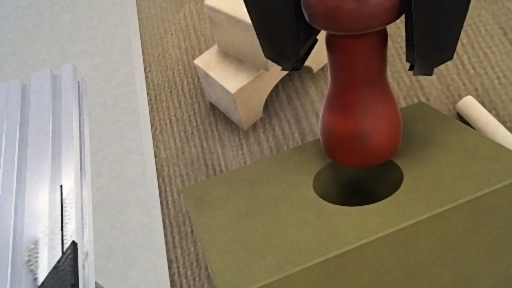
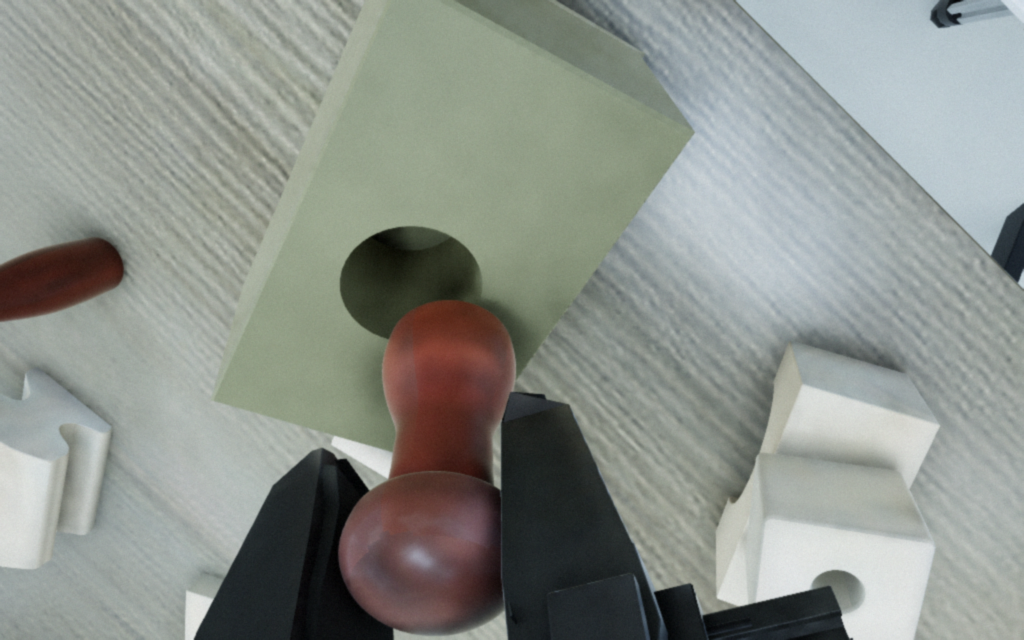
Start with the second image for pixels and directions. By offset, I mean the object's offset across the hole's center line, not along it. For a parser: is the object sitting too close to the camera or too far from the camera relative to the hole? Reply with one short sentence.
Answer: It is too far from the camera.
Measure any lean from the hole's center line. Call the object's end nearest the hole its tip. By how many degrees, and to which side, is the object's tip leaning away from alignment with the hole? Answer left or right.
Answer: 5 degrees, right
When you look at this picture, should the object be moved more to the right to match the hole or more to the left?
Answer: left
